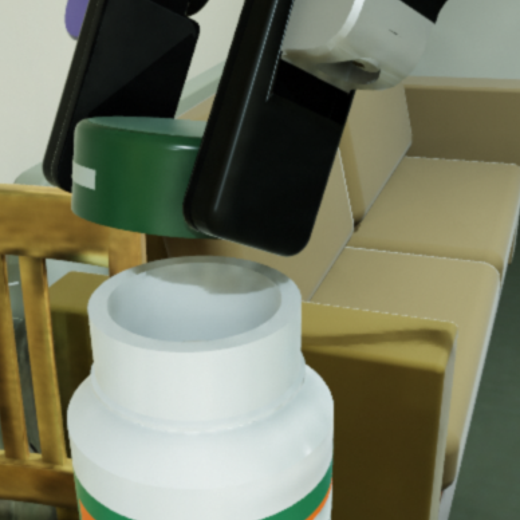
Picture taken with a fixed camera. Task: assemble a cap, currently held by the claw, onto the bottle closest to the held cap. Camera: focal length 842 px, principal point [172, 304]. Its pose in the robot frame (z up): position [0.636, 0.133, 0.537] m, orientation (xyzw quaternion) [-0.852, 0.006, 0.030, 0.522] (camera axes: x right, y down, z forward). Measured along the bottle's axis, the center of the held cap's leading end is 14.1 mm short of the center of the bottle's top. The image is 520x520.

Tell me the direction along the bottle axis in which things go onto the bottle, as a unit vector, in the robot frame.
[0.00, 0.00, -1.00]
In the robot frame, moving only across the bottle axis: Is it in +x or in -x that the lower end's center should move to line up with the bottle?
+x
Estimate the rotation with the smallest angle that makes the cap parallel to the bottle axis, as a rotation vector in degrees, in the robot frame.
[11, -8, 0]
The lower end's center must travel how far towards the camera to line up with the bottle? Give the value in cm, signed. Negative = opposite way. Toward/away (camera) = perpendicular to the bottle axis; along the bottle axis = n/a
0.48
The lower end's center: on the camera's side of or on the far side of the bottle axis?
far side
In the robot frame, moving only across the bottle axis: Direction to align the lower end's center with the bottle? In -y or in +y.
-y
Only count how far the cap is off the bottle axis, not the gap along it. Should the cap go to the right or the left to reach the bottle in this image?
The right
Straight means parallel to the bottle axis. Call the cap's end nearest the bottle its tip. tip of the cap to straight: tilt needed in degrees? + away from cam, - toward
+10.5°
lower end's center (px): [181, 215]
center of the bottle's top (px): [193, 298]
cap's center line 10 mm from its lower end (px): [186, 157]
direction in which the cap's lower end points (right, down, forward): [-0.08, 0.96, 0.28]
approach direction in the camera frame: [0.06, 0.89, 0.45]
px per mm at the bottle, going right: 5.6
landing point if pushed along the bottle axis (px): [185, 287]
